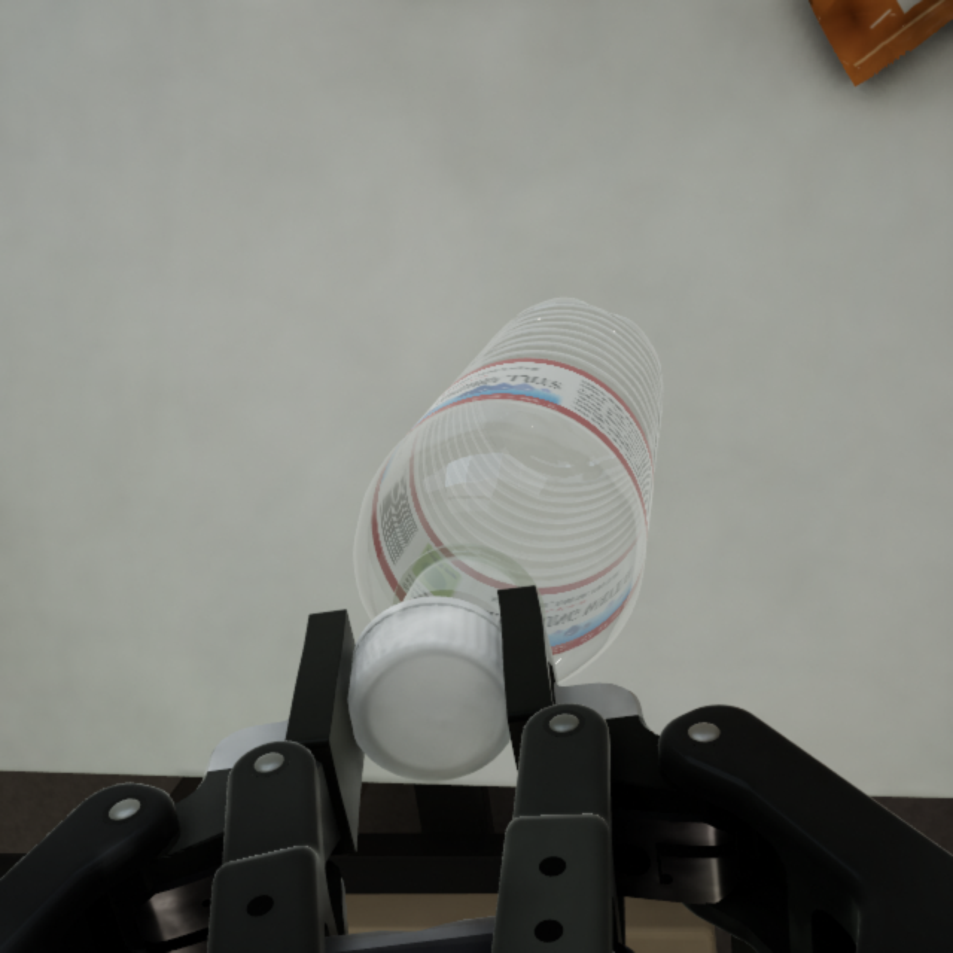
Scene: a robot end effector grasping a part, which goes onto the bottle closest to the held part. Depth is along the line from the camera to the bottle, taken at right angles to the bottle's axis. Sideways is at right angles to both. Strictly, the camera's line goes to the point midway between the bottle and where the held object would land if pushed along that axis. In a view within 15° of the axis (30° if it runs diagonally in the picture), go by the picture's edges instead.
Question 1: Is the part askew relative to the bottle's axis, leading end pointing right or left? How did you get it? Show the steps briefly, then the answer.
Leading end at [433, 666]
10 mm back along its center line: [433, 699]
If it were straight, that would be at [420, 696]
The difference has a component of 13.3 px right
At about 6.04 px/mm, that's 13.3 / 6.04 = 2.2 mm
Its rear end leans asin(2.2 / 10) = 13° that way, so its leading end points left
Final answer: Left
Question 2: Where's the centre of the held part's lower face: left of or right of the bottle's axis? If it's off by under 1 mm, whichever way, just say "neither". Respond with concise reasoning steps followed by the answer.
Leading end at [433, 666], bottle at [467, 618]
Gap along the axis ≈ 18.3 mm
Pushed straight on, it lands at [456, 619]
Its miss has a component of 9.8 px left
Scale that way ≈ 5.27 px/mm
Offset = 9.8 / 5.27 = 1.9 mm
Final answer: Left
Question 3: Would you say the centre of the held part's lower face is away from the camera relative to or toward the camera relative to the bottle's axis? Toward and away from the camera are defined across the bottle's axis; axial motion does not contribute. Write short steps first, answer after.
Leading end at [433, 666], bottle at [467, 618]
Gap along the axis ≈ 18.3 mm
Pushed straight on, it lands at [456, 619]
Its miss has a component of 6.2 px away from the camera
Scale that way ≈ 4.63 px/mm
Offset = 6.2 / 4.63 = 1.3 mm
Final answer: Away
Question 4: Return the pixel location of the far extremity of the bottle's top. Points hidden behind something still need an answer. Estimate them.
[439, 679]
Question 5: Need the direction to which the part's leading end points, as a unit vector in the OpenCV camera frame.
[-0.02, -0.38, 0.92]
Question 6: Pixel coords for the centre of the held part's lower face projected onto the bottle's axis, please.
[446, 665]
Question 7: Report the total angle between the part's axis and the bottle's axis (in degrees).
13
